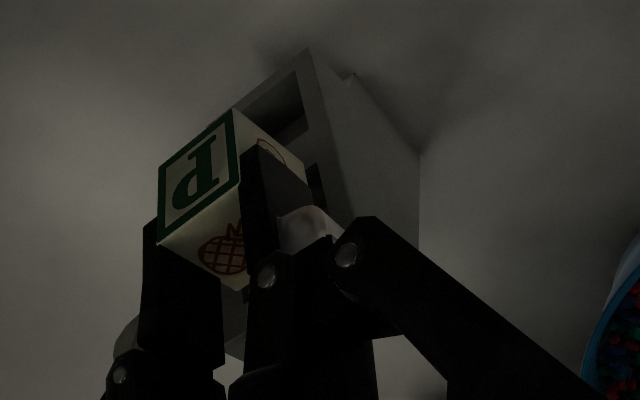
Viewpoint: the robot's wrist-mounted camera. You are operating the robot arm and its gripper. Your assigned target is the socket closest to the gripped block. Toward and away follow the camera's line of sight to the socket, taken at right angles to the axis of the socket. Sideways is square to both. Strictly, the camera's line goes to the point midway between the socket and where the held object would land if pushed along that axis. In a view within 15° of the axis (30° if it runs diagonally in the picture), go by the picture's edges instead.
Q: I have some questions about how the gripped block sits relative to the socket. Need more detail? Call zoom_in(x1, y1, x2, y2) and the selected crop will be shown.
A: zoom_in(200, 40, 520, 360)
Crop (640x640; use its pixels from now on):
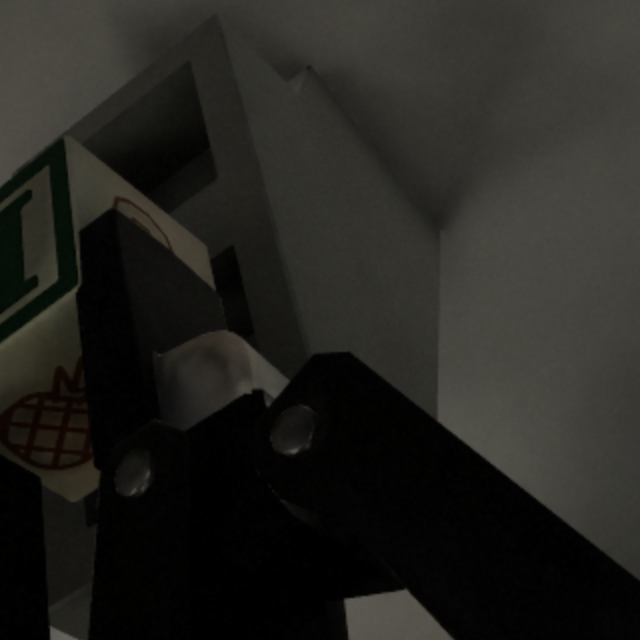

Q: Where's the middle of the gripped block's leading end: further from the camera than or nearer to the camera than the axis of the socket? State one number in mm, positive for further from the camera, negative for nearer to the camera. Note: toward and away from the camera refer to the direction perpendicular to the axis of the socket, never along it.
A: -3

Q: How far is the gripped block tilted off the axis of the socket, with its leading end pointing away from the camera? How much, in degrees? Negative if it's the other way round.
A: -1

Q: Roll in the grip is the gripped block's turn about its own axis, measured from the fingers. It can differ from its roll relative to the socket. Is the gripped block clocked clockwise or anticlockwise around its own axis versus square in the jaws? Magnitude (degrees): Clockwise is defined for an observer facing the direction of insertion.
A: 0°

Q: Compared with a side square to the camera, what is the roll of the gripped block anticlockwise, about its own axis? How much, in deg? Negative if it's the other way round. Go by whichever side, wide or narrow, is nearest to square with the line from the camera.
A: -33

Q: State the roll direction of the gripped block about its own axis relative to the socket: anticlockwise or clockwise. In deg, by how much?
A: 0°

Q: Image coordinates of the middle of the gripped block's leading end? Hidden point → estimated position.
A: (144, 372)

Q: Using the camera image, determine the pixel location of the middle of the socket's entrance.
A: (162, 382)

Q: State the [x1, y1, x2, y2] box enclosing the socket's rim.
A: [70, 243, 273, 529]

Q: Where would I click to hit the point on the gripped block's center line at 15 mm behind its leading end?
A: (69, 322)

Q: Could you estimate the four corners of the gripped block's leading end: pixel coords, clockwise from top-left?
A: (63, 352), (209, 246), (241, 397), (76, 506)

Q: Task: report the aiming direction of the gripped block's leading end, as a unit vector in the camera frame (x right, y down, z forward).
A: [0.62, 0.48, 0.62]

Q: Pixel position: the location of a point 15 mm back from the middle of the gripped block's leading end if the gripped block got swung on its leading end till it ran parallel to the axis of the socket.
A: (71, 321)

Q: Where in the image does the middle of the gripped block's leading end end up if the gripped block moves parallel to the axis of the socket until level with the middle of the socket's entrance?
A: (172, 392)

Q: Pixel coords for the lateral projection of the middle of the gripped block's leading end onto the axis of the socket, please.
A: (134, 362)
